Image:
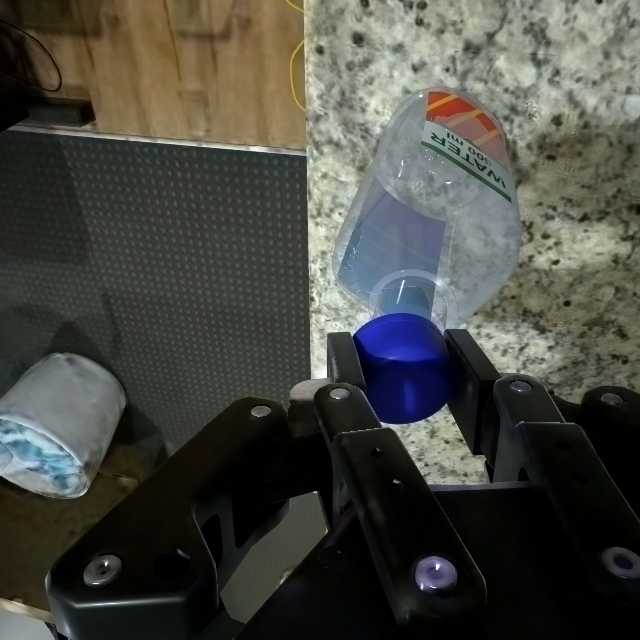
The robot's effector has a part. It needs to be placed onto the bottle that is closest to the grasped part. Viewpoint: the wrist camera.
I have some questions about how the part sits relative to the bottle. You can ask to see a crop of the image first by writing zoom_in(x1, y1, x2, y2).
zoom_in(290, 240, 490, 440)
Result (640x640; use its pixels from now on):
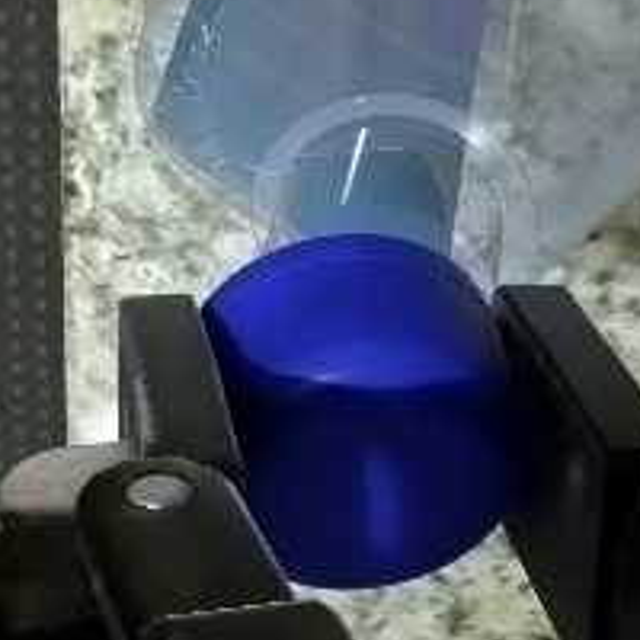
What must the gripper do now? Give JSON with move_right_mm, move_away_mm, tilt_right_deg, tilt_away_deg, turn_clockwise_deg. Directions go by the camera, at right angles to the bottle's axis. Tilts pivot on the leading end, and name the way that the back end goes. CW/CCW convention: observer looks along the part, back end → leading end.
{"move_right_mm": 2.4, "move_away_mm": 2.4, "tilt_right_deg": -15, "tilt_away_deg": 4, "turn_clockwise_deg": 0}
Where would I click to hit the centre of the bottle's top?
[371, 301]
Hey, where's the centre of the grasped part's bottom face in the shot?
[337, 358]
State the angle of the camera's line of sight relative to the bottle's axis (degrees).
40°
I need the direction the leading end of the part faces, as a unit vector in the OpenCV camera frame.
[-0.04, -0.59, 0.80]
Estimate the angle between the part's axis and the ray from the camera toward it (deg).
41°
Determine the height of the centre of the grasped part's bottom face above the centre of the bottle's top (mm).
12 mm
